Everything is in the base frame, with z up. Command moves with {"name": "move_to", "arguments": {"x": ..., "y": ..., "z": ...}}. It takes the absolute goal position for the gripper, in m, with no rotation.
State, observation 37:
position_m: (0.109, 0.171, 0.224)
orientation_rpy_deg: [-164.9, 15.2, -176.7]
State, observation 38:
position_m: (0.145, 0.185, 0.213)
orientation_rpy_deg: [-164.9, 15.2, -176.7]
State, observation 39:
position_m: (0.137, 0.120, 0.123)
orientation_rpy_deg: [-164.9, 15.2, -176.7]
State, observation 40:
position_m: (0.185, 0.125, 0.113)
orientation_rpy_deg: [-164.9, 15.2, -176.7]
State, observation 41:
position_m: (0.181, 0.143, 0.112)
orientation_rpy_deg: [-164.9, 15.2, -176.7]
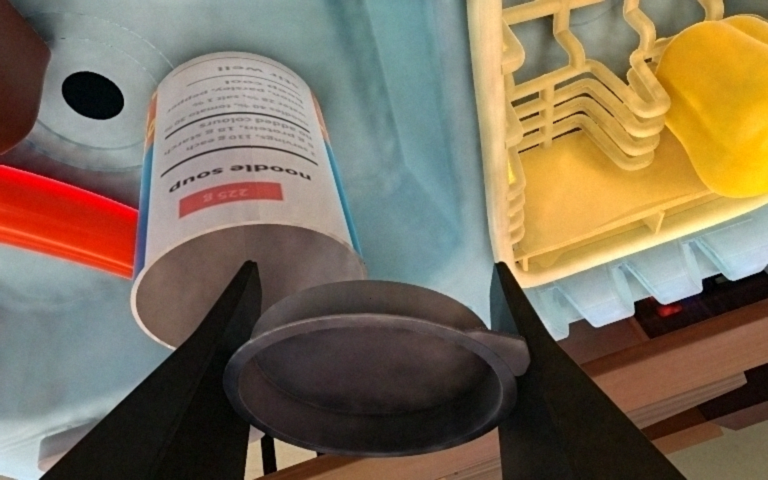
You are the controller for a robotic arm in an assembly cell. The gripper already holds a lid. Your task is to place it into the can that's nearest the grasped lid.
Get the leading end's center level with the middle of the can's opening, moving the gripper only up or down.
{"name": "move_to", "arguments": {"x": 0.181, "y": 0.143, "z": 0.087}}
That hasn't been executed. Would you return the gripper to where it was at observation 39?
{"name": "move_to", "arguments": {"x": 0.137, "y": 0.120, "z": 0.123}}
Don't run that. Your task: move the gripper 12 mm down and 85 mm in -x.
{"name": "move_to", "arguments": {"x": 0.096, "y": 0.143, "z": 0.100}}
